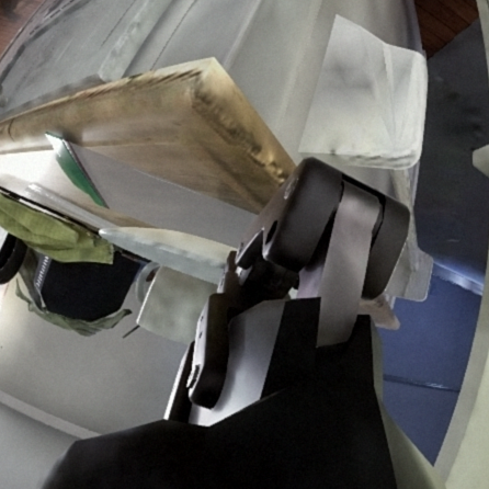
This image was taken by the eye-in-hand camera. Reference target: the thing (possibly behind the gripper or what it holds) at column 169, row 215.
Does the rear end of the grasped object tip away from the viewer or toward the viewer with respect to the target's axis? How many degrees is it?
0.0 degrees

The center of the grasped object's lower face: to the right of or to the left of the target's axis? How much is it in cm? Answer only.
4.5 cm right

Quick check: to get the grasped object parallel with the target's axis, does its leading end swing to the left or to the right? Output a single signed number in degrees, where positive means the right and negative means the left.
0.5

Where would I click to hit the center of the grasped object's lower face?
(222, 254)

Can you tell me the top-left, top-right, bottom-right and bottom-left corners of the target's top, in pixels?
(28, 126), (331, 244), (249, 262), (85, 199)

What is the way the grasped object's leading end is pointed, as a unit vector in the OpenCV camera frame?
[0.30, -0.92, 0.24]

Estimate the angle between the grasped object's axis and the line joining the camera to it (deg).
82.5

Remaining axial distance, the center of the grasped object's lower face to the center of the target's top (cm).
1.4 cm

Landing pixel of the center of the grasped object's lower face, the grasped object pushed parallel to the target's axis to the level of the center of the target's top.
(228, 236)

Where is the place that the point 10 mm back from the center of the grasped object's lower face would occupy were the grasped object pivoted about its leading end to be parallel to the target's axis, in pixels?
(217, 267)
